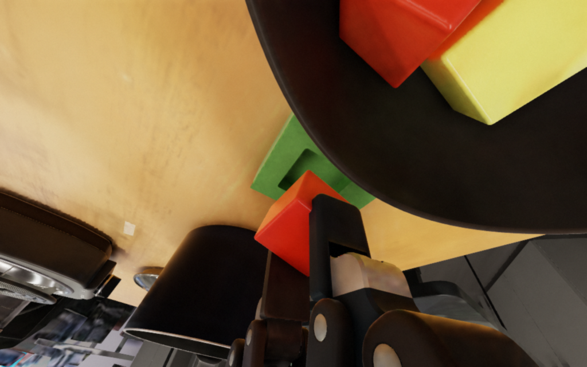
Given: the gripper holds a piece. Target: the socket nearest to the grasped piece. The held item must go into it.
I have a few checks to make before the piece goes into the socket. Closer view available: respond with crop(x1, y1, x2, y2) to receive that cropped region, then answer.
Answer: crop(230, 100, 410, 280)
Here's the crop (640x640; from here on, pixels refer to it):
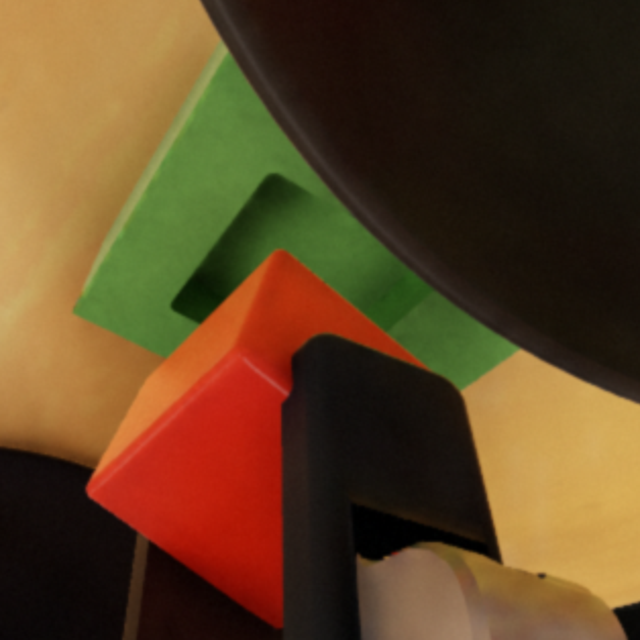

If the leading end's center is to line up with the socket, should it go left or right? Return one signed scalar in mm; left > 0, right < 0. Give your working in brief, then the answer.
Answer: Leading end at [293, 387], socket at [300, 292]
Gap along the axis ≈ 22.3 mm
Pushed straight in, it lands at [301, 292]
Its miss has a component of 1.1 px right
Scale that way ≈ 5.58 px/mm
Offset = 1.1 / 5.58 = 0.2 mm
=> 0.2

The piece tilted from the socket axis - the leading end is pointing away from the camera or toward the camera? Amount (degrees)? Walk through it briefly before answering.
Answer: If it were straight, the piece would be seen about 50° from end-on
It's seen about 40° from end-on
Its tail end leans 50 - 40 = 10° toward the camera, so its leading end points away from the camera
=> away, 10°

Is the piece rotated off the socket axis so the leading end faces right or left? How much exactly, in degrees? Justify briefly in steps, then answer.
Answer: Leading end at [293, 387]
20 mm back along its center line: [268, 481]
If it were straight, that would be at [283, 501]
The difference has a component of 16.6 px left
At about 7.55 px/mm, that's 16.6 / 7.55 = 2.2 mm
Its tail end leans asin(2.2 / 20) = 6° that way, so its leading end points right
=> right, 6°

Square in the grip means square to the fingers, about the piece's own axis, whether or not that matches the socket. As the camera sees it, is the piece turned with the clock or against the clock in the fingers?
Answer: with

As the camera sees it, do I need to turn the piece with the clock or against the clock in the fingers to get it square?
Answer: against

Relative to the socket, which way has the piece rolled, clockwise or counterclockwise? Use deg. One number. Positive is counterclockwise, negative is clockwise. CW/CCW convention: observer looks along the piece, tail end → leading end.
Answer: -6

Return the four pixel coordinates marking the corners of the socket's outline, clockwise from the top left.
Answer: [270, 169], [451, 275], [323, 386], [167, 307]

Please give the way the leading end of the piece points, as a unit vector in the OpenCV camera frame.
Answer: [0.25, -0.51, 0.82]

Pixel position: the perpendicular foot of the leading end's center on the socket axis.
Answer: [292, 387]
